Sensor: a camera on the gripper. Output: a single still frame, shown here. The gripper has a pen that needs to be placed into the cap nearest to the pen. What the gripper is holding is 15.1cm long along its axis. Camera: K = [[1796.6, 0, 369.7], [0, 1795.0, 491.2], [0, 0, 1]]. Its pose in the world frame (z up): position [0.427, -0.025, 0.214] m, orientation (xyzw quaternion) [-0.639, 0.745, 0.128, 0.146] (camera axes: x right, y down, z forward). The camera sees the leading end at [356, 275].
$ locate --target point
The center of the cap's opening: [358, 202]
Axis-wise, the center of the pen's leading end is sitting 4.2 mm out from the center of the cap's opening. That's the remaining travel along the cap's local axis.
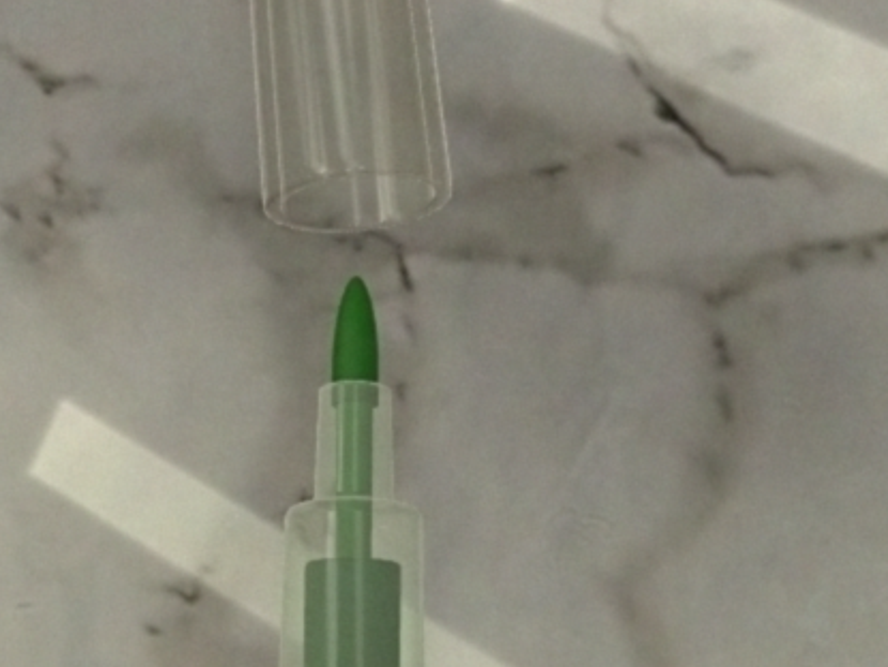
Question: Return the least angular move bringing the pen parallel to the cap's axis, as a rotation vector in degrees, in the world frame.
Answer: [1, -2, 6]
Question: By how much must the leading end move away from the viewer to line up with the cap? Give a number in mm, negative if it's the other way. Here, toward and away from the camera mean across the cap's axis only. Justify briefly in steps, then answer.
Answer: Leading end at [356, 275], cap at [358, 202]
Gap along the axis ≈ 4.2 mm
Pushed straight in, it lands at [349, 203]
Its miss has a component of 0.5 px toward the viewer
Scale that way ≈ 5.71 px/mm
Offset = 0.5 / 5.71 = 0.1 mm
Final answer: 0.1
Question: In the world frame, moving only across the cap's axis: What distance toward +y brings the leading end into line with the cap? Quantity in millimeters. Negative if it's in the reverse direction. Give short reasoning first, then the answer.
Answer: Move to the right ≈ 0.5 mm, along [-0.04, -0.93, -0.37]
Move away from the viewer ≈ 0.1 mm, along [-0.11, 0.38, -0.92]
y: 0.5 × -0.93 + 0.1 × 0.38 = -0.4 mm
Final answer: -0.4
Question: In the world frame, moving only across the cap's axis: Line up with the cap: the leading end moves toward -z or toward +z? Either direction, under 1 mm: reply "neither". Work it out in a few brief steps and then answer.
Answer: Move to the right ≈ 0.5 mm, along [-0.04, -0.93, -0.37]
Move away from the viewer ≈ 0.1 mm, along [-0.11, 0.38, -0.92]
z: 0.5 × -0.37 + 0.1 × -0.92 = -0.3 mm
Final answer: neither
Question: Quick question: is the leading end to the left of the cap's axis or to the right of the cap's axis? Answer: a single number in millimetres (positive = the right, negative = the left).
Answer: -0.5
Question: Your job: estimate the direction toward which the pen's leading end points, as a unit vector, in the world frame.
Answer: [0.98, -0.10, -0.14]
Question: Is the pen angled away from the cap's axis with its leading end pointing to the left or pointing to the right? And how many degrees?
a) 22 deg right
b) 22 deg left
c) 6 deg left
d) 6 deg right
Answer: d
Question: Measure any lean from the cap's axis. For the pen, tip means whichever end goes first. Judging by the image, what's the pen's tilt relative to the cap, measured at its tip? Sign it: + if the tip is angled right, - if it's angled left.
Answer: 6°
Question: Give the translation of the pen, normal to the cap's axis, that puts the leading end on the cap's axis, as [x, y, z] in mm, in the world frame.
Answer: [0.0, -0.4, -0.3]
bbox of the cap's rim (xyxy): [282, 176, 434, 226]
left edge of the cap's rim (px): [281, 210]
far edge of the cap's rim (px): [360, 226]
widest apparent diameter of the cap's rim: 153 px
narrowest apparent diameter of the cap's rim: 48 px
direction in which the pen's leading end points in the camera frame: [0.01, -0.99, 0.15]
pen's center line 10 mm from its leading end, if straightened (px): [374, 453]
